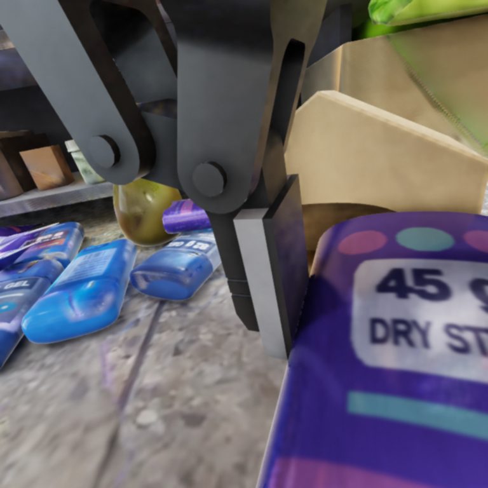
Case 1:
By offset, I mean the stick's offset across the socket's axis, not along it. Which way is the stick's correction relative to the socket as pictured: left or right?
Left

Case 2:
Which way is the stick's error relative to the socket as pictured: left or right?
Right

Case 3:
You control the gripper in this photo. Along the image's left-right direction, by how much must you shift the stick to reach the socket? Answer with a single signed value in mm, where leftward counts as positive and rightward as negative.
+24 mm

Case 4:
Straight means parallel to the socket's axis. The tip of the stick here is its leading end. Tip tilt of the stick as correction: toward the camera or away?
As correction, the tip should be tilted 3.3° away from the camera.

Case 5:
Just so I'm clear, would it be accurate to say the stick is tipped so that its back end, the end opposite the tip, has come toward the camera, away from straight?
No
